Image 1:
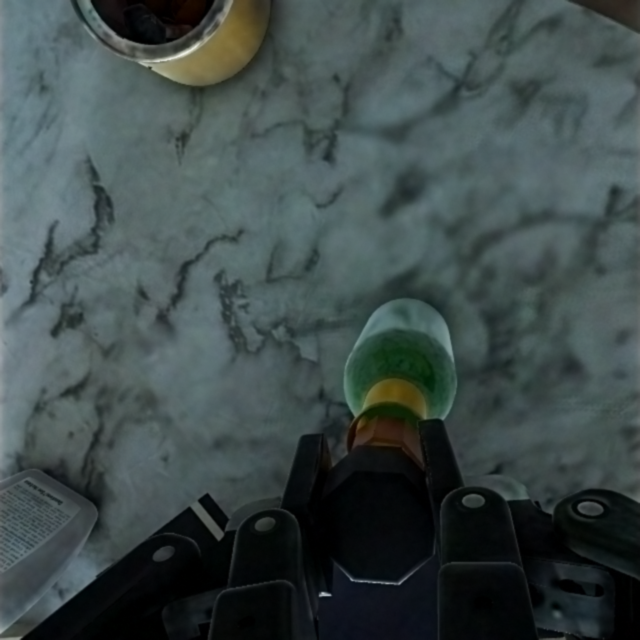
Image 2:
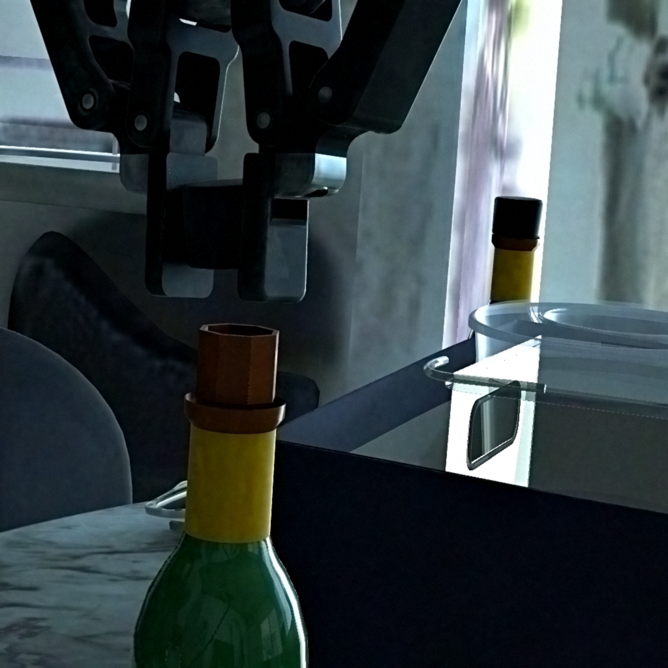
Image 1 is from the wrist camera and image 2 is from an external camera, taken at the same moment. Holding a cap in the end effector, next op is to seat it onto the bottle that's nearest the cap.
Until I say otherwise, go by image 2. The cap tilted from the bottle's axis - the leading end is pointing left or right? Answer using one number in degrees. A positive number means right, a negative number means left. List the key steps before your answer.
Leading end at (236, 264)
20 mm back along its center line: (231, 187)
If it were straight, that would be at (240, 188)
The difference has a component of 9.0 px left
At about 3.84 px/mm, that's 9.0 / 3.84 = 2.3 mm
Its back end leans asin(2.3 / 20) = 7° that way, so its leading end points right
Answer: 7

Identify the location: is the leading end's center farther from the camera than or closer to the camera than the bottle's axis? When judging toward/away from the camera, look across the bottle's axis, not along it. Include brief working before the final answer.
Image 2: leading end at (236, 264), bottle at (239, 330)
Image 1: leading end at (377, 491), bottle at (384, 472)
Let g be the gap along the axis, d the offset away from image 2's camera, and s the offset to the right in image 2
s ≈ -1.9 mm
In image 2 it looks 17.2 mm out along the axis: 0.99 g + 0.15 d = 17.2
In image 1 it looks -1.0 mm across the axis (right is positive): 0.8 d - 0.6 s = -1.0
Solving: g = 17.8 mm, d = -2.7 mm
Answer: Closer
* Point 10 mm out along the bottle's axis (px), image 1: (381, 489)
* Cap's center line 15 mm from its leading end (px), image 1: (377, 517)
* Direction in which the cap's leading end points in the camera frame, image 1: [0.10, -0.10, 0.99]
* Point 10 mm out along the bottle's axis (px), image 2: (241, 292)
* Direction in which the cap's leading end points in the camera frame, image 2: [0.05, 0.99, 0.16]
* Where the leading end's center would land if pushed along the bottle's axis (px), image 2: (232, 331)
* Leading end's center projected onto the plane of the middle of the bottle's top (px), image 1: (382, 461)

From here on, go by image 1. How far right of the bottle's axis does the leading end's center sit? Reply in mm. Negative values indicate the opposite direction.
-1.0

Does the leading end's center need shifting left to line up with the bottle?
No
